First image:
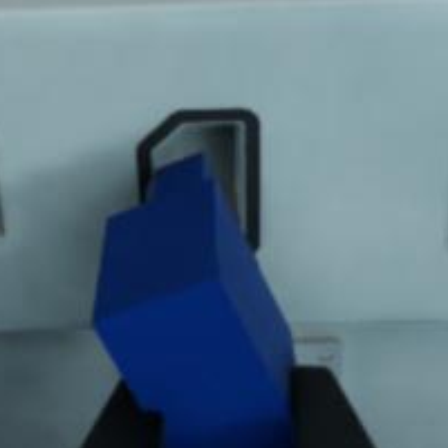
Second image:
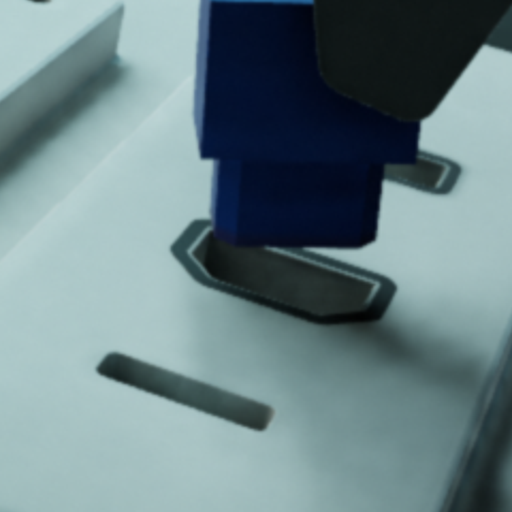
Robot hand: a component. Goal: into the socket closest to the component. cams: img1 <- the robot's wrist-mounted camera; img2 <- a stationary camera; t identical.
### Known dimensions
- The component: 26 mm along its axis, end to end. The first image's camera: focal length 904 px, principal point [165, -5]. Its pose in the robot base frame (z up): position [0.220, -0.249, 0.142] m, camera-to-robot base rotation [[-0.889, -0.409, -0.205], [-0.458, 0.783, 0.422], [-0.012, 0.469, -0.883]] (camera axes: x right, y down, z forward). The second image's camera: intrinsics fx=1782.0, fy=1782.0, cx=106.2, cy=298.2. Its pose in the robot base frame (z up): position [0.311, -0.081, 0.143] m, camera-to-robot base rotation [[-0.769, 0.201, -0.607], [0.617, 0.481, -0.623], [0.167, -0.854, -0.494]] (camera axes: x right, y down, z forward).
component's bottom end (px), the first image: [199, 220]
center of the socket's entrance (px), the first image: [199, 188]
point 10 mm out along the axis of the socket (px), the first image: [201, 247]
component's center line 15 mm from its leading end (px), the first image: [201, 306]
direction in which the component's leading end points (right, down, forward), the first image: [0.02, -0.34, 0.94]
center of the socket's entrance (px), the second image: [279, 274]
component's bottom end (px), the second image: [292, 230]
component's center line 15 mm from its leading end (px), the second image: [305, 93]
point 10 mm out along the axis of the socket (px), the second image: [300, 190]
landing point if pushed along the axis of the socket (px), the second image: [281, 275]
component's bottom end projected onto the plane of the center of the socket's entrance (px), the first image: [199, 190]

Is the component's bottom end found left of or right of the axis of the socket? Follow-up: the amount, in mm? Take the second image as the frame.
0.2 mm right

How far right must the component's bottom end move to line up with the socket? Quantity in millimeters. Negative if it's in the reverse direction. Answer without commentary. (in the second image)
-0.2

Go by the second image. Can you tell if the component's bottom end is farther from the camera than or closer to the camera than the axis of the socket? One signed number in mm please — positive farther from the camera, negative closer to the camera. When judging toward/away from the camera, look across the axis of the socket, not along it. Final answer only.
-0.1

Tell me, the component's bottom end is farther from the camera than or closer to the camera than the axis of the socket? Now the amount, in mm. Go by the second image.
0.1 mm closer

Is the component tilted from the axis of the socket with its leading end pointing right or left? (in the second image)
right

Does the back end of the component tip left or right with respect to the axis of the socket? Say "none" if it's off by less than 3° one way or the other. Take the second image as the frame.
left

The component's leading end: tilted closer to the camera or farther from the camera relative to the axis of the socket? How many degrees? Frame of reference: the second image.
1° closer

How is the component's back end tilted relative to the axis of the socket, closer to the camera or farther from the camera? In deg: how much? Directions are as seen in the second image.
1° farther
